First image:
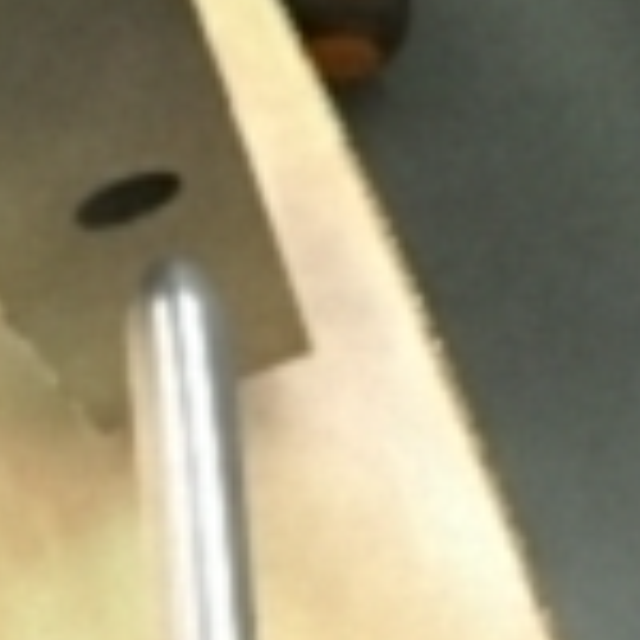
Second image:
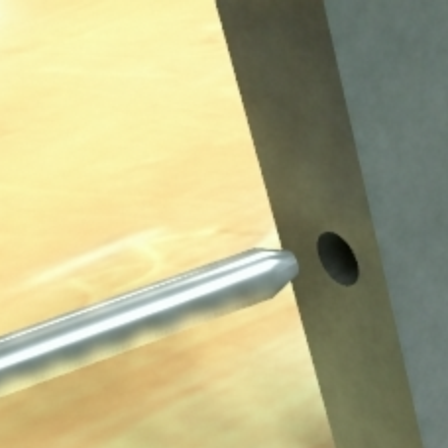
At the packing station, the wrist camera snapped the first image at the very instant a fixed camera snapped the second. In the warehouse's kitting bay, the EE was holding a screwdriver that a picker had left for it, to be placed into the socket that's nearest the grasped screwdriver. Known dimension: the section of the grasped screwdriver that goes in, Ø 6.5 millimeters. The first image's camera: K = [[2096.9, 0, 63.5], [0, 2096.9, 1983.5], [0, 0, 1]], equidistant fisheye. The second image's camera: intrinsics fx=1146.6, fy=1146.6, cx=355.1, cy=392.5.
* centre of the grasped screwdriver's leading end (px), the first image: (172, 266)
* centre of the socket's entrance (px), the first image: (127, 200)
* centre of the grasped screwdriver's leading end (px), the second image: (293, 262)
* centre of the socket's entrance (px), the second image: (337, 259)
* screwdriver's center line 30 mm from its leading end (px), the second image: (52, 346)
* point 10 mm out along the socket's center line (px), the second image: (278, 294)
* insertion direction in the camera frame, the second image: [0.71, -0.48, 0.51]
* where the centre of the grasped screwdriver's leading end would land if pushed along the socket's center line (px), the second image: (335, 238)
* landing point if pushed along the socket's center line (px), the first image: (128, 181)
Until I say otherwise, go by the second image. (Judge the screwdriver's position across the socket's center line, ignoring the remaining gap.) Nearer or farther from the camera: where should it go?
farther
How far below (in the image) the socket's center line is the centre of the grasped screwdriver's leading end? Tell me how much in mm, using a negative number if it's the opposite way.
-2.3
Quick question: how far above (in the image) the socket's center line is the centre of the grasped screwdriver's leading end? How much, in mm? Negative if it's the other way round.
2.3
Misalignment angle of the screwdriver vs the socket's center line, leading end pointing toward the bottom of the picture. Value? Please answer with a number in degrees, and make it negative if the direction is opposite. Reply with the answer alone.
10
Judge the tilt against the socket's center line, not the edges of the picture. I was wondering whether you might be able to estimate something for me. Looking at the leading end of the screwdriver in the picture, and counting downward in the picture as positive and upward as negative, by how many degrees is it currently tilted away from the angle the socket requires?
+10°
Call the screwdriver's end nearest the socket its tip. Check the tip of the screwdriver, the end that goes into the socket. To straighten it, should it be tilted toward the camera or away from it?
Away from it
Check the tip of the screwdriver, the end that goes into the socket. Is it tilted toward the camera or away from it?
Toward the camera
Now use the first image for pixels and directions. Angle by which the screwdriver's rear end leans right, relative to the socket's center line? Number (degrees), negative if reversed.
-19
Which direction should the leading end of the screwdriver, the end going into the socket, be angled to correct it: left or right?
left
